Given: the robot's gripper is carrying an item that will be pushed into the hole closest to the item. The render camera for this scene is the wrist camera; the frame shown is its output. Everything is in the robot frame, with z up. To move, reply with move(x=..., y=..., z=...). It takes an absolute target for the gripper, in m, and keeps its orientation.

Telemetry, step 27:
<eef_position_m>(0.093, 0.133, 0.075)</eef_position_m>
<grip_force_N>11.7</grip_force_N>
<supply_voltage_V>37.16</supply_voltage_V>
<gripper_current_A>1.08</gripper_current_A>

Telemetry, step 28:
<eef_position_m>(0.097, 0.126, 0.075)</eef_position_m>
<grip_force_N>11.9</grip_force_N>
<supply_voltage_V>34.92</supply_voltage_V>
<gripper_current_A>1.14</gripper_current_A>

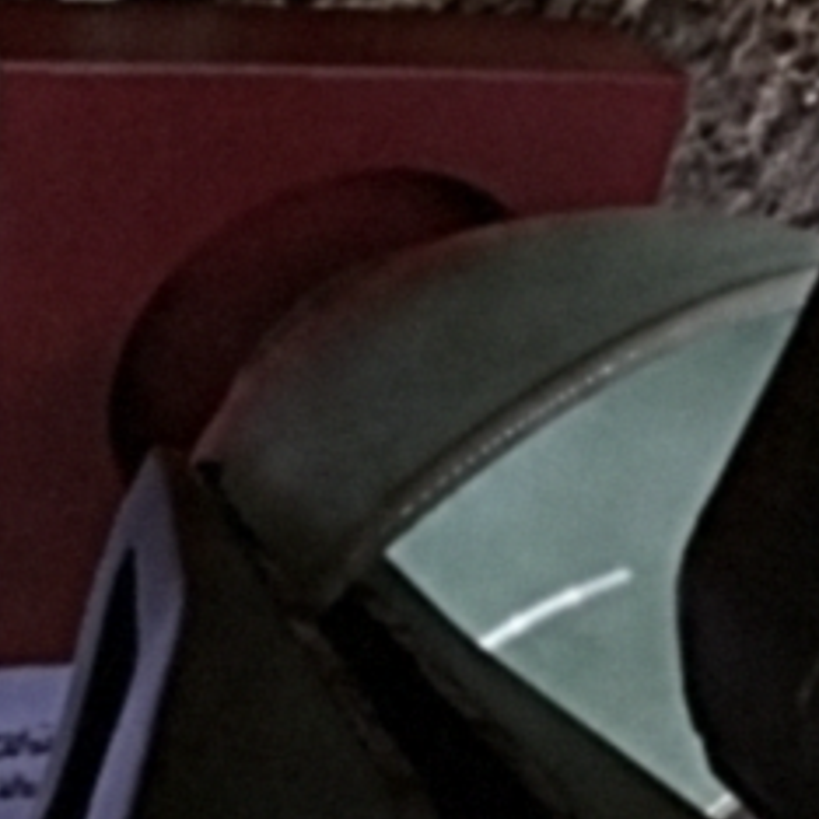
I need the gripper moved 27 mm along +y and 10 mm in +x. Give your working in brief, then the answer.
Now at (0.097, 0.126, 0.075)
Move by (0.010, 0.027, 0.000)
x: 0.097 + 0.010 = 0.107
y: 0.126 + 0.027 = 0.153
z: 0.075 + 0.000 = 0.075
Answer: move(x=0.107, y=0.153, z=0.075)

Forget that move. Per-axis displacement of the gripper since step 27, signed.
(0.004, -0.007, 0.000)

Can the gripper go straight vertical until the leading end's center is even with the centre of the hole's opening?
move(x=0.097, y=0.126, z=0.064)
